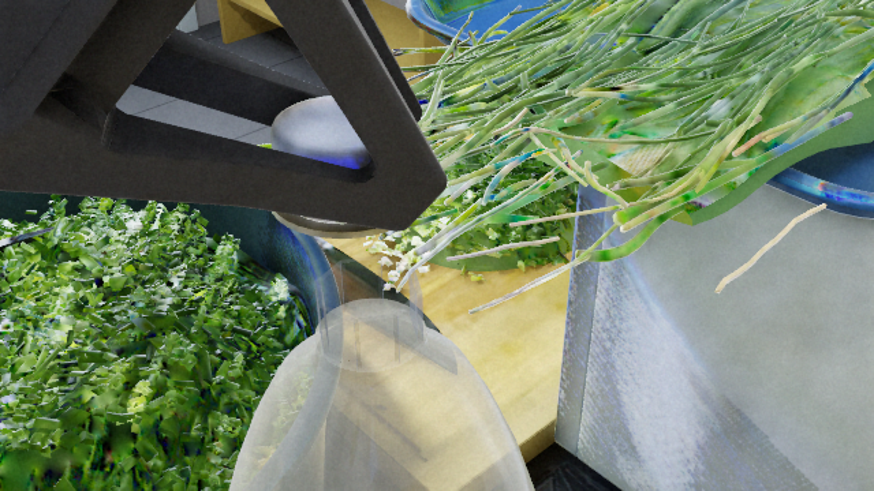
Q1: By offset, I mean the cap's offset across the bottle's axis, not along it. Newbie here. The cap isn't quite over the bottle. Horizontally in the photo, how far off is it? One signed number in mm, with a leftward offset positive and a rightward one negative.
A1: +3 mm
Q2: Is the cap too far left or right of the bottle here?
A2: left
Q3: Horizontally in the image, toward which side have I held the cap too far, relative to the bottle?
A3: The left.
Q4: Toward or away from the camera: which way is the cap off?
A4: Toward the camera
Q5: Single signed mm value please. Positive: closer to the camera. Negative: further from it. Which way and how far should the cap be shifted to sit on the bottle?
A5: -3
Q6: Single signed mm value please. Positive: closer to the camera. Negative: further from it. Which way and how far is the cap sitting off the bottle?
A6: 3
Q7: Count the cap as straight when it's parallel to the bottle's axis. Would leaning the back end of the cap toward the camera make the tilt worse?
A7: No
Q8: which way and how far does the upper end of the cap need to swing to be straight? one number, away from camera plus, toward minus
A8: -4°
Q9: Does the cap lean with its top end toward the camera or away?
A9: away
